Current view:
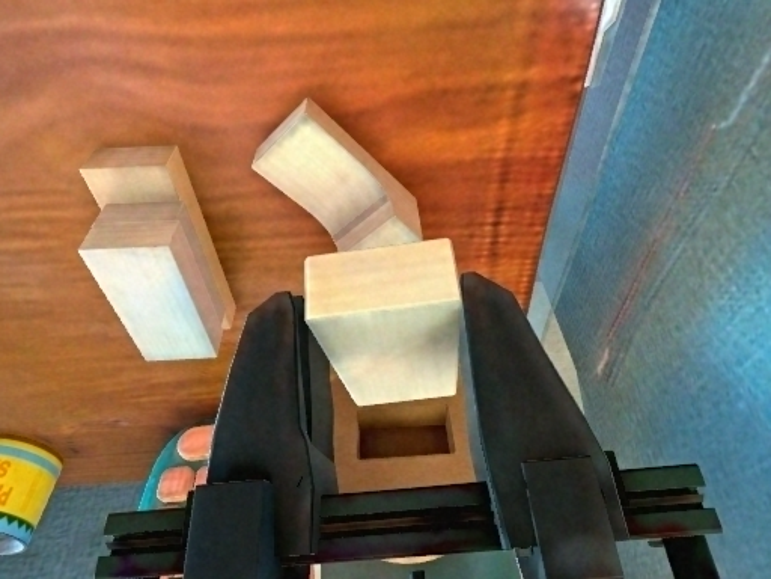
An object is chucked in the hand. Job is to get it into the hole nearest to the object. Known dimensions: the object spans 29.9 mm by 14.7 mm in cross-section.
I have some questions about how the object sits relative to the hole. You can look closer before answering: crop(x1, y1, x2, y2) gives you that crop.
crop(150, 30, 590, 470)
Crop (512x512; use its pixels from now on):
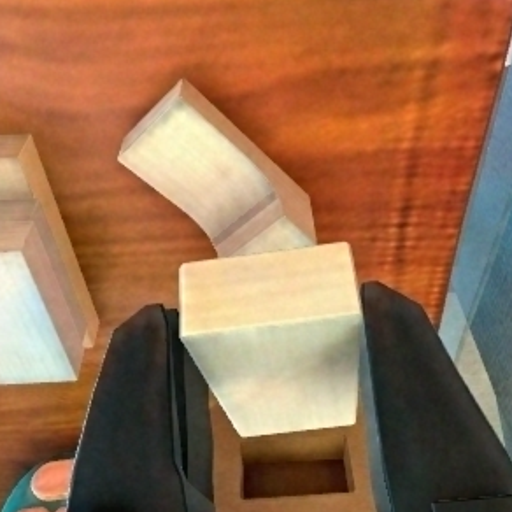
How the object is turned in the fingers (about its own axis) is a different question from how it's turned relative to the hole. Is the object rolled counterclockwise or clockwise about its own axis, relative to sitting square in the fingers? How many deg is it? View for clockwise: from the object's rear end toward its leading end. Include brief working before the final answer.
Across its leading end, its midline runs from [238, 410] to [351, 397]
Square in the fingers, that would run from [238, 409] to [352, 398]
So it's rolled about 1° counterclockwise
Final answer: Counterclockwise, 1°
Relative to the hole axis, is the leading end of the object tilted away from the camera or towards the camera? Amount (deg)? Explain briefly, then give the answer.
Leading end at [294, 404]
50 mm back along its center line: [274, 317]
If it were straight, that would be at [294, 260]
The difference has a component of 49.4 px towards the camera
At about 3.68 px/mm, that's 49.4 / 3.68 = 13.4 mm
Its rear end leans asin(13.4 / 50) = 16° that way, so its leading end points away from the camera
Final answer: Away, 16°
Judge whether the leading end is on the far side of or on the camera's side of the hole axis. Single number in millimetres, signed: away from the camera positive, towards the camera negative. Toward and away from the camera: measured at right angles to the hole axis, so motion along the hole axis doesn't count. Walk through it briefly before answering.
Leading end at [294, 404], hole at [295, 466]
Gap along the axis ≈ 33.6 mm
Pushed straight in, it lands at [295, 466]
Its miss has a component of 0.3 px towards the camera
Scale that way ≈ 3.02 px/mm
Offset = 0.3 / 3.02 = 0.1 mm
Final answer: -0.1
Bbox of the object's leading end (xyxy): [237, 371, 356, 438]
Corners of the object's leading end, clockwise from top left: [237, 384], [347, 371], [356, 425], [240, 438]
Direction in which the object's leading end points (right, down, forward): [0.11, 0.48, 0.87]
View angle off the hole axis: 28°
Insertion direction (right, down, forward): [0.03, 0.70, 0.71]
